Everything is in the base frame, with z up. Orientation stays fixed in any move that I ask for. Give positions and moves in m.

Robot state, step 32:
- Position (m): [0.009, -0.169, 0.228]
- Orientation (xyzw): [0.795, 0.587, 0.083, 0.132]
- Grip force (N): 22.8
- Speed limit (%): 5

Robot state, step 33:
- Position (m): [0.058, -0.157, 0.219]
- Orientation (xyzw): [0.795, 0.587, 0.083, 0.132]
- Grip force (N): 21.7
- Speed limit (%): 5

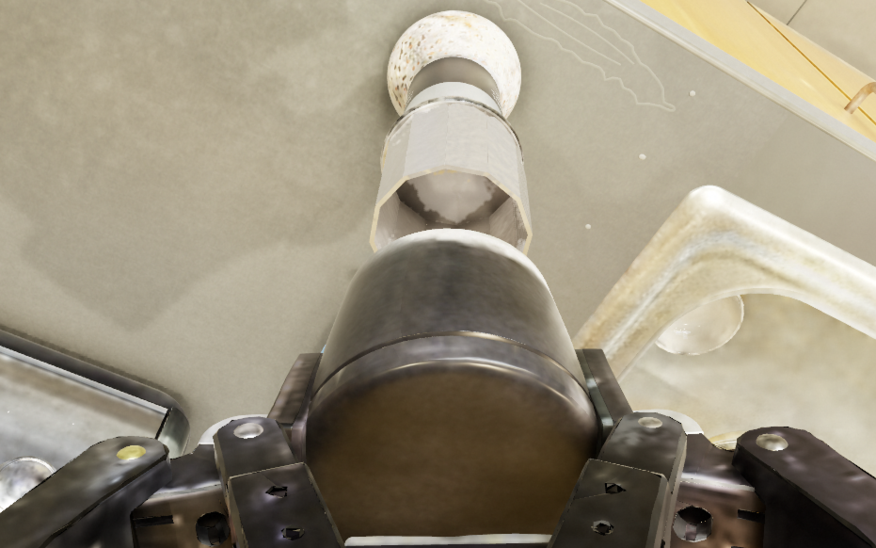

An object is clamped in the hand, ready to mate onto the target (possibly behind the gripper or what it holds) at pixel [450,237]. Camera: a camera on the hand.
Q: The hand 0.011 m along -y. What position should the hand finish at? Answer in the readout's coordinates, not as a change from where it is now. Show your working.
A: Now at [0.058, -0.157, 0.219]
Move by [0.000, -0.011, 0.000]
x: 0.058 + 0.000 = 0.058
y: -0.157 - 0.011 = -0.168
z: 0.219 + 0.000 = 0.219
So: [0.058, -0.168, 0.219]

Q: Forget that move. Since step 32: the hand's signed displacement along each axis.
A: [0.049, 0.012, -0.009]

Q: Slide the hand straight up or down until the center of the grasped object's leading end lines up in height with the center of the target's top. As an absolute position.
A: [0.058, -0.157, 0.164]
